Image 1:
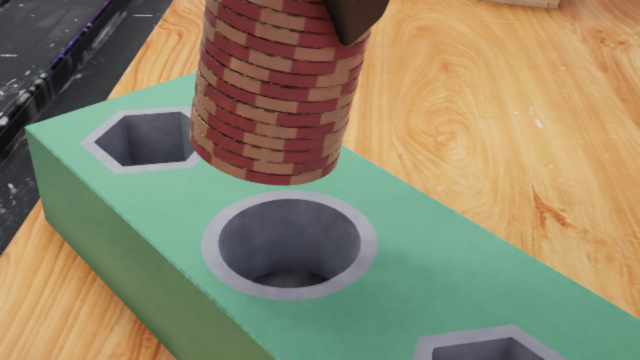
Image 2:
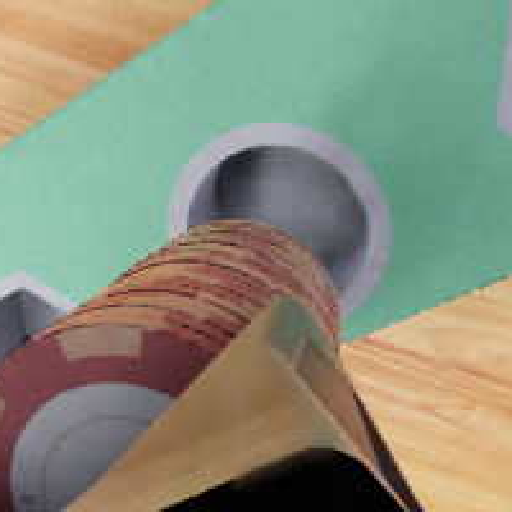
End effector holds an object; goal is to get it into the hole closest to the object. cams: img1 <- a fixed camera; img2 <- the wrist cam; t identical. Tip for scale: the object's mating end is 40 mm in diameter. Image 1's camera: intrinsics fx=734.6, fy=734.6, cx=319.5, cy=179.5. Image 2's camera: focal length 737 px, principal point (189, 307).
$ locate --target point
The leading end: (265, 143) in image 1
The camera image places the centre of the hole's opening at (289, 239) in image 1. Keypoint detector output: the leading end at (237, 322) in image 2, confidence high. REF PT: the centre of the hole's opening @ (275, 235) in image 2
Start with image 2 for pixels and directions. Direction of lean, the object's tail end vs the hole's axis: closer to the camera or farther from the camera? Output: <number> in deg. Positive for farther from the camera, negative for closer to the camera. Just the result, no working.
-9.6

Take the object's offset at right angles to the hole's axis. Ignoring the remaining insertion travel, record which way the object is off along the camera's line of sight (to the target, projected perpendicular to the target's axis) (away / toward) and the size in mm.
Away, 6.8 mm

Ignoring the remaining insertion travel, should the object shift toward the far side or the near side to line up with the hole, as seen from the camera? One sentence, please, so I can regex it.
It should shift toward the near side.
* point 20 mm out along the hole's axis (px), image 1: (290, 181)
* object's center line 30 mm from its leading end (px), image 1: (284, 37)
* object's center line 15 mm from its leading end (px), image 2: (221, 347)
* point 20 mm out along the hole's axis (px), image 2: (260, 270)
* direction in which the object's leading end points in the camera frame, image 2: [0.24, -0.27, 0.93]
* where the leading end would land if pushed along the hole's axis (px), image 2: (263, 261)
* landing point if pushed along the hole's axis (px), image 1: (266, 236)
